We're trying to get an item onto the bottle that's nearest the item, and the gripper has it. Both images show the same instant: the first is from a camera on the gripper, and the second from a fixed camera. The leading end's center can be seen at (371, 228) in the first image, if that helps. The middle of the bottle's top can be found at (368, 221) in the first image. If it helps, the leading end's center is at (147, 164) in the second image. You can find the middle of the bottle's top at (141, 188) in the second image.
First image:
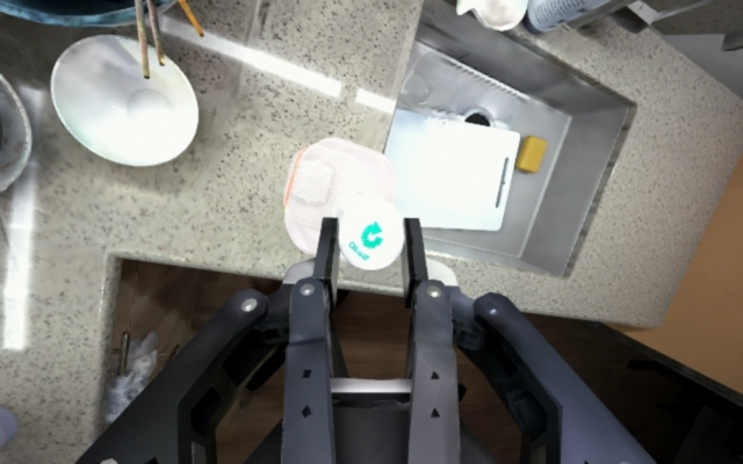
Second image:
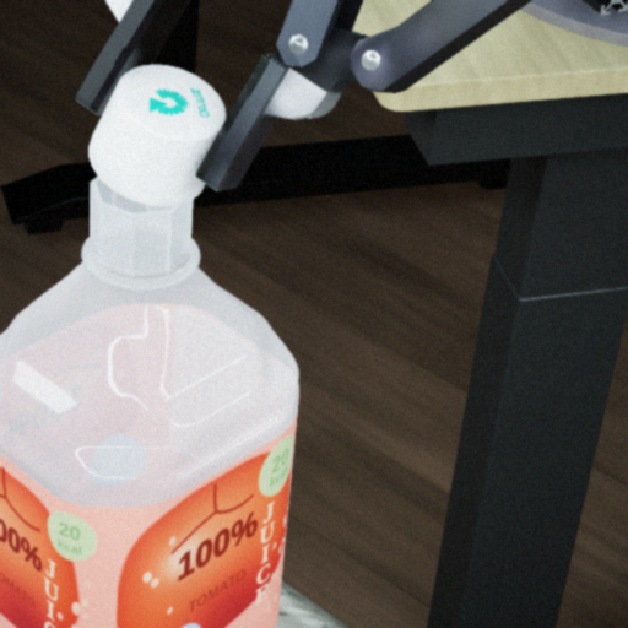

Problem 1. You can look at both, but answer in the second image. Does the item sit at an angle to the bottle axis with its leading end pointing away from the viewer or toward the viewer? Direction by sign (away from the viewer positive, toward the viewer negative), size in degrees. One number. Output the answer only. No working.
9

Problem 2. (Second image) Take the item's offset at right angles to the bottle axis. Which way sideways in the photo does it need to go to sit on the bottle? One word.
left

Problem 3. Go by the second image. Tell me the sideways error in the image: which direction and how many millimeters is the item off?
Right, 1 mm

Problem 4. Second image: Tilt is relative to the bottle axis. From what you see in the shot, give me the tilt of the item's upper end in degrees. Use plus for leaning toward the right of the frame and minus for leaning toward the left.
14°

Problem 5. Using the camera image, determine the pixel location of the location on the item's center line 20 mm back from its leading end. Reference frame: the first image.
(372, 238)

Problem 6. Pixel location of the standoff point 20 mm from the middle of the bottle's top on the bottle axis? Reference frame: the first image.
(380, 229)

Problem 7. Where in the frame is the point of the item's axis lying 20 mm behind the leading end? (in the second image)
(167, 109)

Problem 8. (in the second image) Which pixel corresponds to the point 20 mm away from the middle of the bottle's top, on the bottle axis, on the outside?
(143, 124)

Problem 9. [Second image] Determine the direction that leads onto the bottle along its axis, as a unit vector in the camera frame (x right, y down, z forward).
[-0.08, 0.81, 0.59]

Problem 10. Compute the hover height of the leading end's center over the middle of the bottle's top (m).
0.006 m

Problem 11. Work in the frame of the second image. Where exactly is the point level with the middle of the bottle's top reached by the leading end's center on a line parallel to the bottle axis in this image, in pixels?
(146, 184)

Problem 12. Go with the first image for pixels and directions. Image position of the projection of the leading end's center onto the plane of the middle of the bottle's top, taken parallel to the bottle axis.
(368, 225)

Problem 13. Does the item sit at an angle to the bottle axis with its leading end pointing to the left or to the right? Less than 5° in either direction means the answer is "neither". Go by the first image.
Right

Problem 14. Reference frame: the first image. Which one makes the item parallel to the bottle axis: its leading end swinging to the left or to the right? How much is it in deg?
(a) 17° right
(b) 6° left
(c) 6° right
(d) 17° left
d

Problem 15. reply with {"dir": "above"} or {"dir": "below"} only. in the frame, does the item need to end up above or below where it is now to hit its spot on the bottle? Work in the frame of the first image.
{"dir": "above"}
